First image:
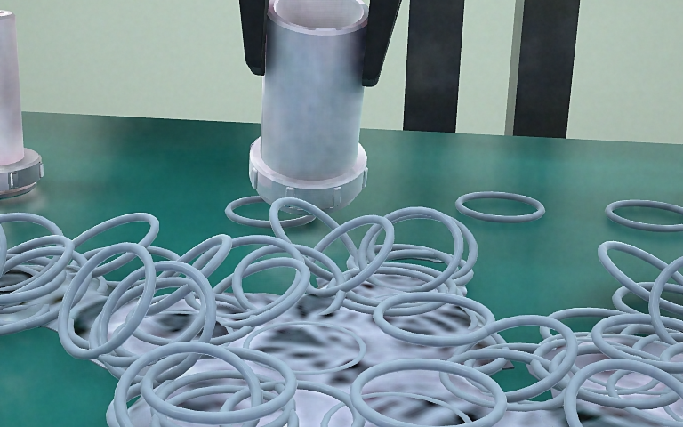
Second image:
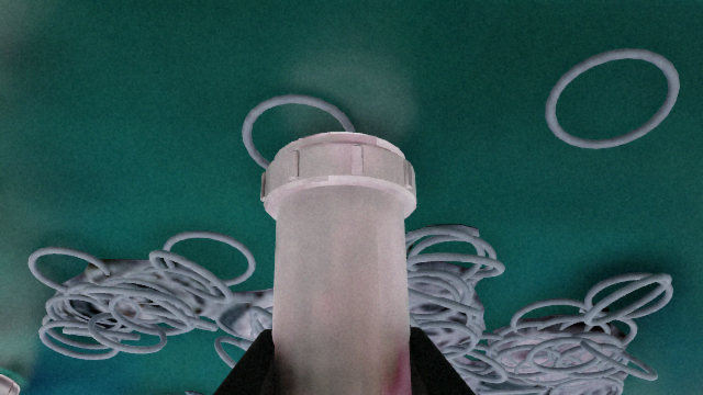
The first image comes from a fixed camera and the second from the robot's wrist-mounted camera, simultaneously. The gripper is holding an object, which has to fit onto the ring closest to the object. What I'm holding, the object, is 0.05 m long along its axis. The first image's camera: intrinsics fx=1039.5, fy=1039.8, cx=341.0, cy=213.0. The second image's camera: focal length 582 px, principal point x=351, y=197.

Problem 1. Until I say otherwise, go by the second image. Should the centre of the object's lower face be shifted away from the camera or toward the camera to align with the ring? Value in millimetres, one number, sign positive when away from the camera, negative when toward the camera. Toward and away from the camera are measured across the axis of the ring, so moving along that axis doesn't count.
1.7

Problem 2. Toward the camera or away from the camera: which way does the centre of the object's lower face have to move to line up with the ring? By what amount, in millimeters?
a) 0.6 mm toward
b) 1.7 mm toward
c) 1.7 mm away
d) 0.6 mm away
c

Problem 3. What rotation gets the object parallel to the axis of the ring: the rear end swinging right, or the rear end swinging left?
left

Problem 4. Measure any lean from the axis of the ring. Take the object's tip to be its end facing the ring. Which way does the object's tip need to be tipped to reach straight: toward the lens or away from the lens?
Away from the lens, by 18°.

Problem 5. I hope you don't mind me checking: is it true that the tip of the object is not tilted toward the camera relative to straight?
No

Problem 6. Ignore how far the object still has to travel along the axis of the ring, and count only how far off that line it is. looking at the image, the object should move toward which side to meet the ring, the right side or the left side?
the left side

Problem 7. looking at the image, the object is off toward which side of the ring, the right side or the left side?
the right side
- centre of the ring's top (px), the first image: x=271, y=208
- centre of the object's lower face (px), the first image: x=306, y=186
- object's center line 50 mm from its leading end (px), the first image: x=318, y=9
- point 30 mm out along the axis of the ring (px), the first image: x=273, y=94
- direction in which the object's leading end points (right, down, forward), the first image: [-0.08, 0.80, 0.59]
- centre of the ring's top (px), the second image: x=298, y=142
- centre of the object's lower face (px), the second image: x=339, y=161
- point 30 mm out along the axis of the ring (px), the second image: x=281, y=259
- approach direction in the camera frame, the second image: [0.04, -0.75, 0.66]
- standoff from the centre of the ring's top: 5.9 mm
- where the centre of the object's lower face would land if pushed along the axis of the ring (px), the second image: x=341, y=141
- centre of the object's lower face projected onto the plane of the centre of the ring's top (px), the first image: x=305, y=208

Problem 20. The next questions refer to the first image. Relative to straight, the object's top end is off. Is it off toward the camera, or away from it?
toward

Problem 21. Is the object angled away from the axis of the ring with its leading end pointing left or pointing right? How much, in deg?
left, 2 degrees
